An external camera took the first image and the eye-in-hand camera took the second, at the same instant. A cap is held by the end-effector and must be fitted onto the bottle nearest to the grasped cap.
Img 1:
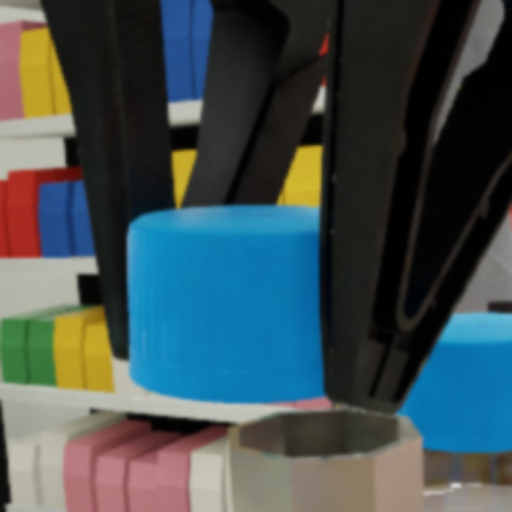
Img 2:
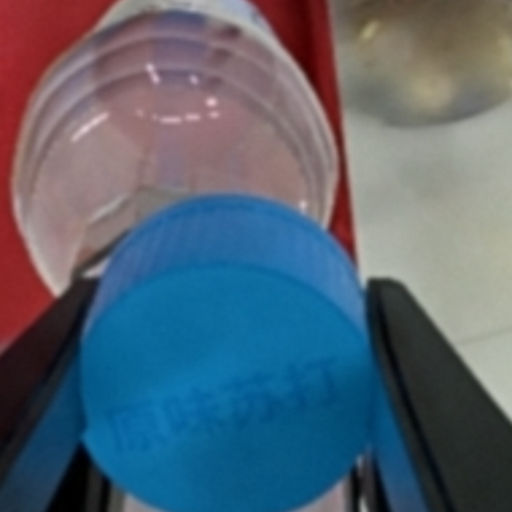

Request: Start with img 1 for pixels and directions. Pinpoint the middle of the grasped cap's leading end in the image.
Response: [251, 369]
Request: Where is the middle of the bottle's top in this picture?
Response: [321, 431]
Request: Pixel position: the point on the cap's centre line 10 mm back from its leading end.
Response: [250, 292]
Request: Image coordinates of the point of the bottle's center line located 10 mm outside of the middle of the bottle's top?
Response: [318, 355]
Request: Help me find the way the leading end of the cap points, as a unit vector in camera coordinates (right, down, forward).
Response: [0.02, 0.96, 0.27]
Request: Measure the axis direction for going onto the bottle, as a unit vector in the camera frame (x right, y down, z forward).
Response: [0.06, 0.97, 0.22]
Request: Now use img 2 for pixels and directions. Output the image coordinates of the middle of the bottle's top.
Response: [162, 319]
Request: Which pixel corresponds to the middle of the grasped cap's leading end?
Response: [229, 323]
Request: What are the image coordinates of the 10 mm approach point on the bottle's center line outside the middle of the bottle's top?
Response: [159, 356]
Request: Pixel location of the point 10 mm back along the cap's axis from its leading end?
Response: [227, 363]
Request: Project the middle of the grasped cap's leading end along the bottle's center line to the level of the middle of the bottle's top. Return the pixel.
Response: [227, 294]
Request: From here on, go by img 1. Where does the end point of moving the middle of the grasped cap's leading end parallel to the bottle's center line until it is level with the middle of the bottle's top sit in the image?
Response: [255, 431]
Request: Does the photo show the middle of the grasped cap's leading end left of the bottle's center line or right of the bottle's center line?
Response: Left
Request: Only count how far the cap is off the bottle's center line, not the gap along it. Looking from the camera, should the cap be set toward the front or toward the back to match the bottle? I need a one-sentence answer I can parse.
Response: It should be set toward the front.
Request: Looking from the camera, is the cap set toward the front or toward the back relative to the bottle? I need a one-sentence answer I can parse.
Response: It is set toward the back.
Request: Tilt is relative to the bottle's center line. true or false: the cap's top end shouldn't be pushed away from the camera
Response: false
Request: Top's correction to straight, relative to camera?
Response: 3° away from the camera.
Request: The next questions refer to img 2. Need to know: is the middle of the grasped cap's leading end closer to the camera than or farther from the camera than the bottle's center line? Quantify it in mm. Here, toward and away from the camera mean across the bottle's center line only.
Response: 3.5 mm closer
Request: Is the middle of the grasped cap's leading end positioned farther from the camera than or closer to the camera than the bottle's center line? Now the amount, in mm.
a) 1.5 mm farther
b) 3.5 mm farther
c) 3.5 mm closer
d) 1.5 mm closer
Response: c
